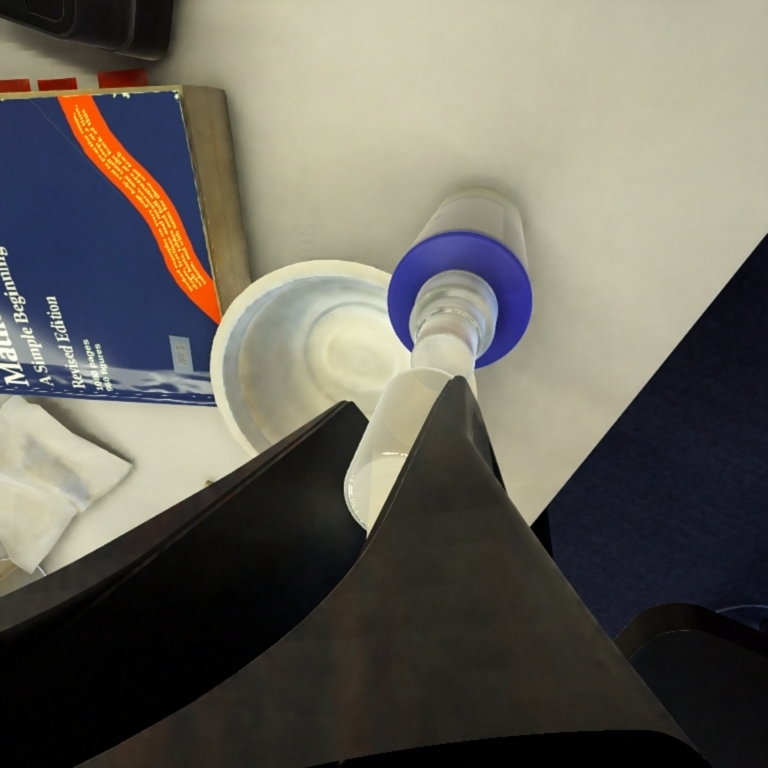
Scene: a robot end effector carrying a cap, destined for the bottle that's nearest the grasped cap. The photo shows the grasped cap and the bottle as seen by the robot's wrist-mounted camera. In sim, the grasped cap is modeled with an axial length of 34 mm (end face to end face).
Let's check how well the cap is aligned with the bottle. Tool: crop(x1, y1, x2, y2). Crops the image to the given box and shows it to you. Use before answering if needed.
crop(350, 280, 560, 490)
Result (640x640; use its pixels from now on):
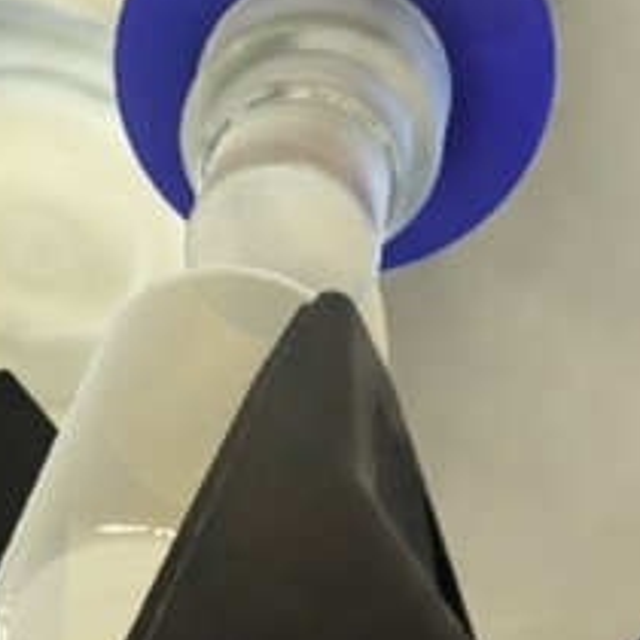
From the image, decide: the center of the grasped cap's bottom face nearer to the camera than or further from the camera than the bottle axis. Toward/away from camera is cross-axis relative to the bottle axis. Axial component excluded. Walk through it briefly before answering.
Leading end at (233,397), bottle at (279,255)
Gap along the axis ≈ 23.2 mm
Pushed straight on, it lands at (266,273)
Its miss has a component of 19.8 px further from the camera
Scale that way ≈ 10.28 px/mm
Offset = 19.8 / 10.28 = 1.9 mm
Answer: Further
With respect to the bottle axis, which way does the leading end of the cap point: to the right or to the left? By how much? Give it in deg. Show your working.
Leading end at (233,397)
10 mm back along its center line: (214,465)
If it were straight, that would be at (215,464)
The difference has a component of 1.3 px to the left
At about 14.14 px/mm, that's 1.3 / 14.14 = 0.1 mm
Its rear end leans asin(0.1 / 10) = 1° that way, so its leading end points to the right
Answer: 1° right
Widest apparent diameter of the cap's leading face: 293 px
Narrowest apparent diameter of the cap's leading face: 252 px
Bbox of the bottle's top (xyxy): [182, 163, 378, 344]
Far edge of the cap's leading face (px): (203,515)
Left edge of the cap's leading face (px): (93,360)
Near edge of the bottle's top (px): (303,165)
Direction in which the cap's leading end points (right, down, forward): [0.21, -0.43, 0.88]
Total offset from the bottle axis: 2.1 mm
